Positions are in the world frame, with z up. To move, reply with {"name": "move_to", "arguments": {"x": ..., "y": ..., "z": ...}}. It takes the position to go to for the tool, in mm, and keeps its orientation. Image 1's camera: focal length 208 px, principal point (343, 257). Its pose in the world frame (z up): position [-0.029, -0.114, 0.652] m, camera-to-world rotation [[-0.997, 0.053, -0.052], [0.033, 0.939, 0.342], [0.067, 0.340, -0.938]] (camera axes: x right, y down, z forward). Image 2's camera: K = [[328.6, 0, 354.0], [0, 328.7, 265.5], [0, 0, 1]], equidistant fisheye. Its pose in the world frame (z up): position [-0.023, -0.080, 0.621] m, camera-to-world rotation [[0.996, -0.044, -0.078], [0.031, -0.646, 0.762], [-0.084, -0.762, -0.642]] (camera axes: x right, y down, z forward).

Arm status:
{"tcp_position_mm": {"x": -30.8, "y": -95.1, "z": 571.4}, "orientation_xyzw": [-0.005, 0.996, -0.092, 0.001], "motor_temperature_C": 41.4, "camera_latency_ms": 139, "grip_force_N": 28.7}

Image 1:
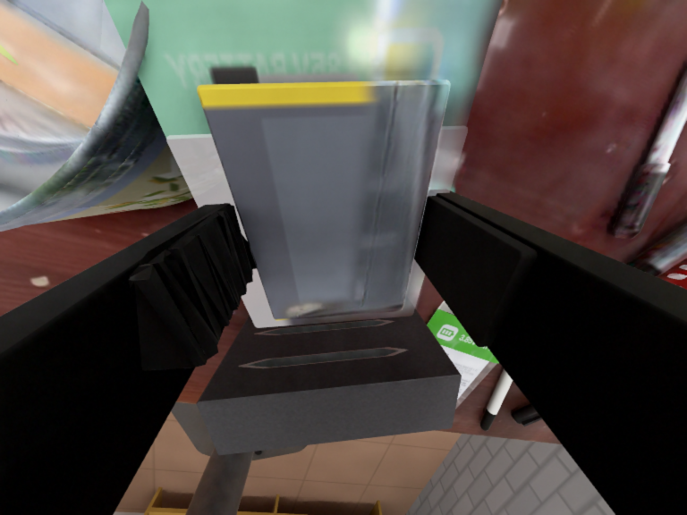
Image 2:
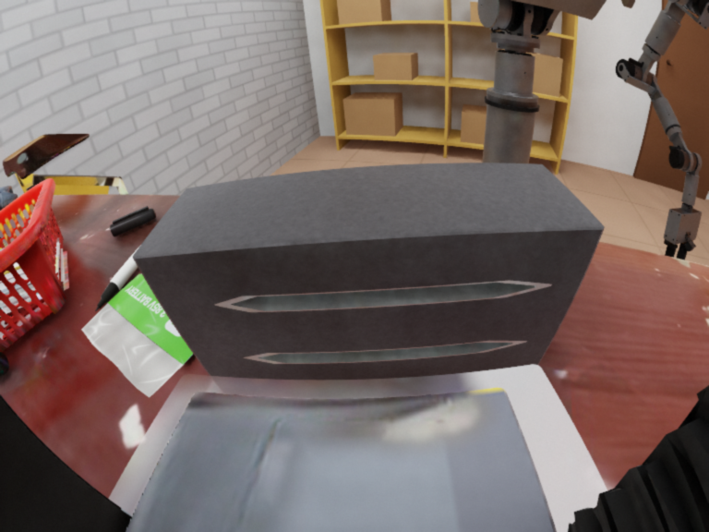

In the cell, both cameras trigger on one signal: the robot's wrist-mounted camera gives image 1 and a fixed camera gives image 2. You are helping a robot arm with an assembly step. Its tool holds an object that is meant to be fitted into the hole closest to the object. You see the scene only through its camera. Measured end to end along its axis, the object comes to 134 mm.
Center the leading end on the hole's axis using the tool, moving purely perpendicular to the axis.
{"name": "move_to", "arguments": {"x": -22.5, "y": -94.9, "z": 571.1}}
